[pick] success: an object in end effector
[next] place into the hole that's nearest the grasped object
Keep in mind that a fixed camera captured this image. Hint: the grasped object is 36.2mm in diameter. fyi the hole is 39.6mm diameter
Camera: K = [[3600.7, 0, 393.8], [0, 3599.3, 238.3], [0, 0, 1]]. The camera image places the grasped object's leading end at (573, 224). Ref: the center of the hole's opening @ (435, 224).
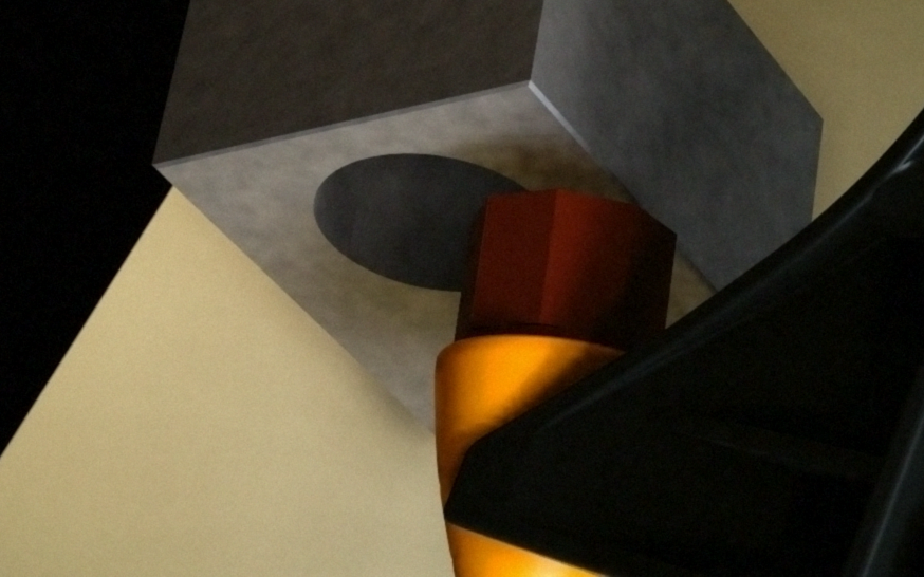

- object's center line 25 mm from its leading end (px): (554, 380)
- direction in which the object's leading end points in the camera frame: [0.13, -0.94, 0.31]

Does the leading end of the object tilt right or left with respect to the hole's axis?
left

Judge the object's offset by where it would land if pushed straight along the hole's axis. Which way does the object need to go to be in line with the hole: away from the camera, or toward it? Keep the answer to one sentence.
It needs to go away from the camera.

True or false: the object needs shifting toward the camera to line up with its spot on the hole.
False
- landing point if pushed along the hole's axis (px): (582, 169)
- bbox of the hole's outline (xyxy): [313, 153, 558, 291]

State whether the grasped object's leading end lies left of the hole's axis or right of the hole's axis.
right

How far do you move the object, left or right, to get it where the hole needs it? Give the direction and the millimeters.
21.3 mm left

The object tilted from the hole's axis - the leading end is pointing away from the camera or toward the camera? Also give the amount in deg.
14° toward

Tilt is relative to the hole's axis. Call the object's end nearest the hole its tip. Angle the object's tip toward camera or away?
away
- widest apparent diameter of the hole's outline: 247 px
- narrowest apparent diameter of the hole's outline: 132 px
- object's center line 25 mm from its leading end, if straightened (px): (551, 364)
